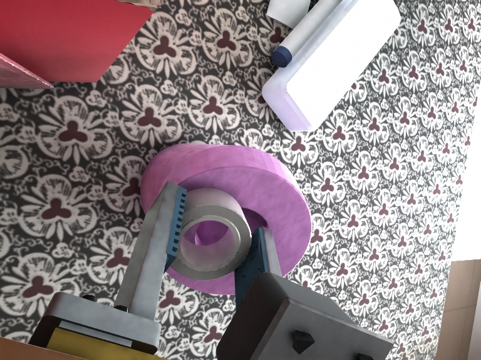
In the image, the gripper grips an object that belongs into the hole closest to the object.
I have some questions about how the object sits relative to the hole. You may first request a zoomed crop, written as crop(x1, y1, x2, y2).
crop(130, 90, 360, 320)
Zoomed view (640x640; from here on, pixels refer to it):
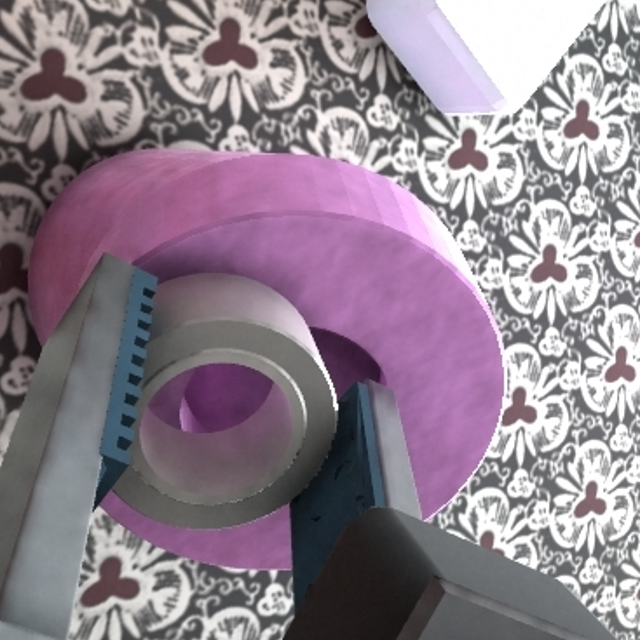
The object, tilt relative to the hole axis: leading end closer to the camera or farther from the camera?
farther
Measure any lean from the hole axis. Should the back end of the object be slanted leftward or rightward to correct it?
It should be slanted leftward.
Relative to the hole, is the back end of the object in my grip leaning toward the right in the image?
Yes
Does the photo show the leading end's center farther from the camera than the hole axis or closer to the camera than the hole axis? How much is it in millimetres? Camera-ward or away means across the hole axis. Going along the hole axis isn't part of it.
closer, 13.7 mm
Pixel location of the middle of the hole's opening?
[286, 413]
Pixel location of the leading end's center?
[207, 374]
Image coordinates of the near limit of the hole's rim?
[282, 325]
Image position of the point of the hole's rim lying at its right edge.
[390, 404]
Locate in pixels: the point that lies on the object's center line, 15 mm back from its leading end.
[215, 418]
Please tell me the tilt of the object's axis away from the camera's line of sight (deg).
29°
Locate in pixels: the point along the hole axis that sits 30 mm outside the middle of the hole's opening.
[301, 530]
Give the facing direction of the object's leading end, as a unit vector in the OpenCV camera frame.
[-0.18, -0.36, 0.92]
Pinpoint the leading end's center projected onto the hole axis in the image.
[288, 427]
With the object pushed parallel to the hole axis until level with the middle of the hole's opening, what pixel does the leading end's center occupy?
[207, 360]
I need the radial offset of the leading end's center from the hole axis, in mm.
19.6 mm
